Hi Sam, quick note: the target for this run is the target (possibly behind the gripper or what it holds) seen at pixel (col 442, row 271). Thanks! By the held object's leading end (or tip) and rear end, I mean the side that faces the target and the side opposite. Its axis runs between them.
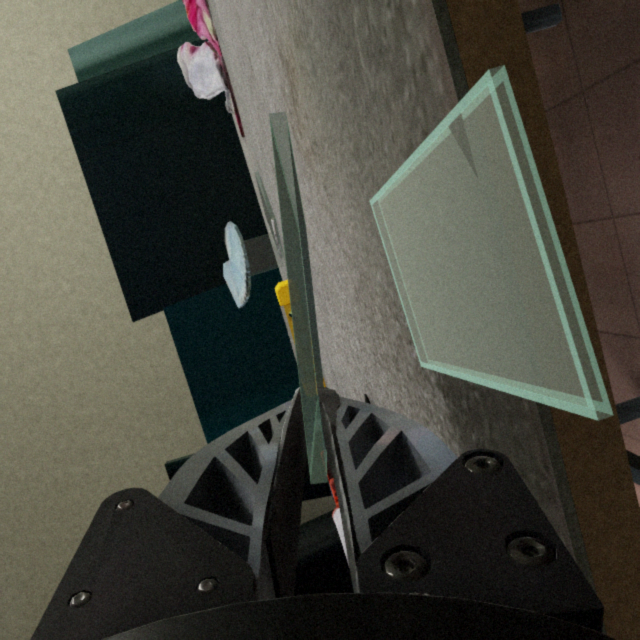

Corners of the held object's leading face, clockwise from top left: (285, 111), (306, 226), (325, 400), (327, 488)
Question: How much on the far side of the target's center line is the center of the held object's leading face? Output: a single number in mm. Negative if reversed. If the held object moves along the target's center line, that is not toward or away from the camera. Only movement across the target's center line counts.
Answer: 6.6
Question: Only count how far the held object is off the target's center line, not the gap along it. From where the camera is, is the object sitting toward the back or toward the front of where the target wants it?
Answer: back
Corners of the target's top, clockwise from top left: (492, 62), (598, 422), (420, 366), (369, 200)
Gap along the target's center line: 49.4 mm
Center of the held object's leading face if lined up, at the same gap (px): (315, 310)
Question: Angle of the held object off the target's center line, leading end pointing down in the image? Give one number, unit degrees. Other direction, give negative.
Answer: 11
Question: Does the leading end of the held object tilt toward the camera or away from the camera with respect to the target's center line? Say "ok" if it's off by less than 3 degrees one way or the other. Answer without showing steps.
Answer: Toward
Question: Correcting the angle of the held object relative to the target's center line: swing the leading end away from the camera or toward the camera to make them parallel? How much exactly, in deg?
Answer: 6 degrees away
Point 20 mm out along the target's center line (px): (391, 287)
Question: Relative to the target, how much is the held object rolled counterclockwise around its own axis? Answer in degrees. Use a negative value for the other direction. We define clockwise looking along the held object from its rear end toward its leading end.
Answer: 2
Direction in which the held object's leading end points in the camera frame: [0.99, -0.11, 0.00]
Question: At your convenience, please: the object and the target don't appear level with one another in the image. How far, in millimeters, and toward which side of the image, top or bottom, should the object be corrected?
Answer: Toward the bottom, 0.8 mm
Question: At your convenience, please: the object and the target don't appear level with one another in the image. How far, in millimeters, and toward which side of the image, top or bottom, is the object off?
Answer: Toward the top, 0.8 mm
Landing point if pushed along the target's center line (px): (436, 270)
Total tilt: 12 degrees
